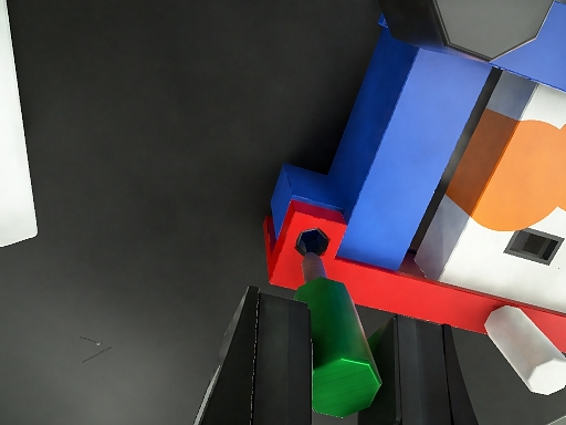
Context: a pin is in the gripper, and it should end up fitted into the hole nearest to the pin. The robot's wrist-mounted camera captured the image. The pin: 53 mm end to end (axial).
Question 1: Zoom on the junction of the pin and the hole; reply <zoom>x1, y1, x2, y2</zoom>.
<zoom>250, 200, 380, 330</zoom>
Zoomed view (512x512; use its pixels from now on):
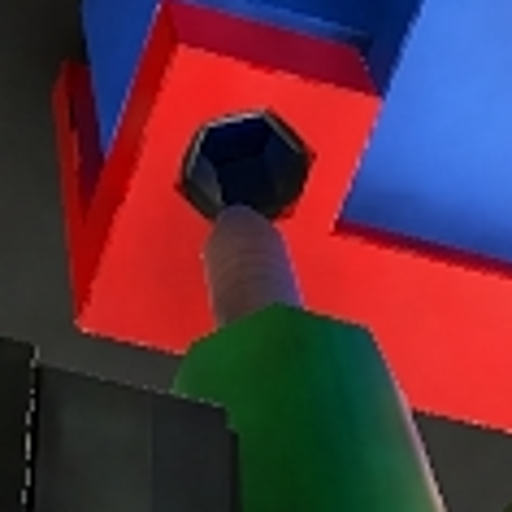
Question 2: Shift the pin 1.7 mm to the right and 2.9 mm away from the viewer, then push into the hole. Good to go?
No. That move goes the wrong way. Shift the pin 1.7 mm to the right and 2.9 mm toward the viewer. Then push it straight in.
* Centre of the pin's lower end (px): [236, 220]
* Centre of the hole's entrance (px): [245, 170]
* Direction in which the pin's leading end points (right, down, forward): [-0.06, -0.38, 0.92]
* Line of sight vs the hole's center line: 28°
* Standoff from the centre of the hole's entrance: 1.7 mm
